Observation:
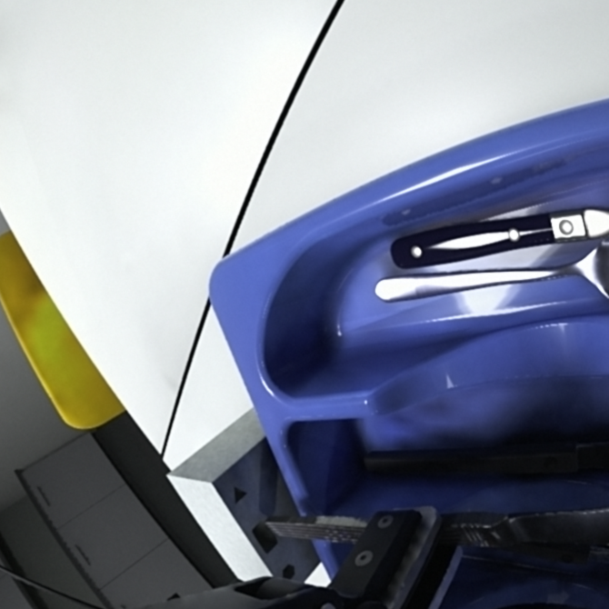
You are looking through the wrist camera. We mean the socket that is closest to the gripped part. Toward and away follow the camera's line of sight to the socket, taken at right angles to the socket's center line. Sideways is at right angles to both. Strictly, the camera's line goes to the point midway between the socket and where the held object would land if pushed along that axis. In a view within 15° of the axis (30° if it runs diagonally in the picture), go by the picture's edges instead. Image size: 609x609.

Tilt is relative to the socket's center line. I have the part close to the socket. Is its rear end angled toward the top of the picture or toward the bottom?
Top

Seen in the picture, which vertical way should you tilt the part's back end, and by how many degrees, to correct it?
Down, 5°

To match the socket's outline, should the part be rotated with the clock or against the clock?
with

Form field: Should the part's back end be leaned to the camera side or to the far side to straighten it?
The back end should be leaned 8° to the far side.

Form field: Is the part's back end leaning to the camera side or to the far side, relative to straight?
The back end leans 8° to the camera side.

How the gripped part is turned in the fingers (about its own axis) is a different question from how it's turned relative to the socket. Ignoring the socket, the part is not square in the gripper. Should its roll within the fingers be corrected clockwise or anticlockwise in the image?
Clockwise

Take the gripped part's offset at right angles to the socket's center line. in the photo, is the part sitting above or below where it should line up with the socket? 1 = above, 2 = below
1

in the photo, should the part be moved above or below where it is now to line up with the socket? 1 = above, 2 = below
2

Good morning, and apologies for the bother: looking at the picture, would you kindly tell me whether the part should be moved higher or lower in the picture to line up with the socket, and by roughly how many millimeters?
Lower, by 6.5 mm
